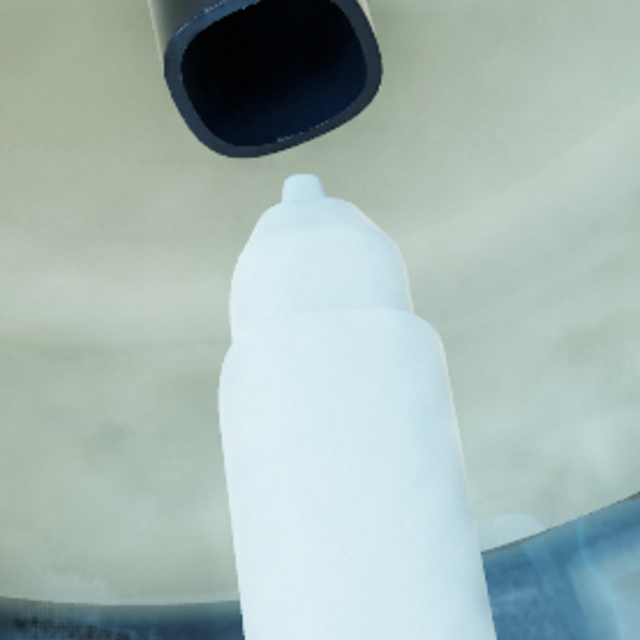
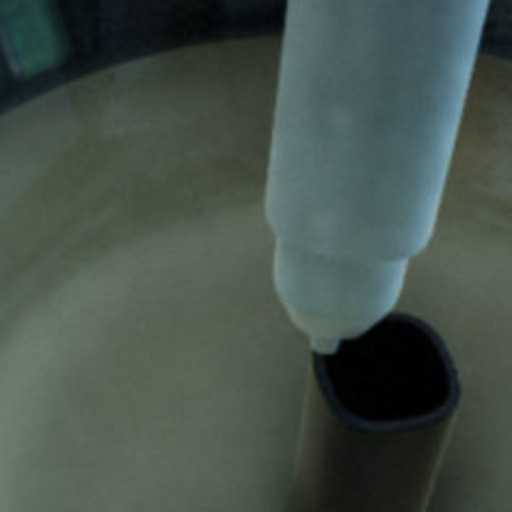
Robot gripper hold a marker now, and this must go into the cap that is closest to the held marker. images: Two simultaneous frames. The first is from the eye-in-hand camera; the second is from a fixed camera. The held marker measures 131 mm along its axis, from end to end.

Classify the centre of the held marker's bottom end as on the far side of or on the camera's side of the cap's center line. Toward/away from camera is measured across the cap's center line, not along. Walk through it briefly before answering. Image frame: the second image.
The second image: leading end at (323, 347), cap at (385, 369)
The first image: leading end at (300, 183), cap at (274, 70)
Let g be the gap along the axis, d the offset away from the second image's camera, and s the offset to the right in the second image
s ≈ -8.0 mm
In the second image it looks 0.8 mm out along the axis: 0.57 g + 0.82 d + 0.04 s = 0.8
In the first image it looks 9.8 mm out along the axis: 0.65 g - 0.23 d - 0.72 s = 9.8
Solving: g = 5.4 mm, d = -2.4 mm
Answer: Camera's side
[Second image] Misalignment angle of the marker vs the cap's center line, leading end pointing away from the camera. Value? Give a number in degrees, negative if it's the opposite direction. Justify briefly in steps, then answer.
If it were straight, the marker would be seen about 35° from end-on
It's seen about 40° from end-on
Its rear end leans 40 - 35 = 5° away from the camera, so its leading end points towards the camera
Answer: -5
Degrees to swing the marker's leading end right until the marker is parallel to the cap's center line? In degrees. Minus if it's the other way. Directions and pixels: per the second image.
1
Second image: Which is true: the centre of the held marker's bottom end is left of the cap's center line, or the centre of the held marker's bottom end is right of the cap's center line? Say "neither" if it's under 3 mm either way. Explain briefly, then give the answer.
Leading end at (323, 347), cap at (385, 369)
Gap along the axis ≈ 5.3 mm
Pushed straight in, it lands at (320, 371)
Its miss has a component of 64.0 px left
Scale that way ≈ 7.98 px/mm
Offset = 64.0 / 7.98 = 8.0 mm
Answer: Left
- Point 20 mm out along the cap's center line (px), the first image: (317, 230)
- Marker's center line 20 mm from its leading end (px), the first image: (324, 345)
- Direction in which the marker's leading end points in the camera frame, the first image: [-0.03, -0.78, 0.62]
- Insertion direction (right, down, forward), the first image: [-0.12, -0.79, 0.61]
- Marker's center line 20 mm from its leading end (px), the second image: (343, 233)
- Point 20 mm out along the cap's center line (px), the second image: (407, 272)
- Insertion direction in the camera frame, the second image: [0.03, 0.66, 0.75]
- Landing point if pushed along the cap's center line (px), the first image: (290, 142)
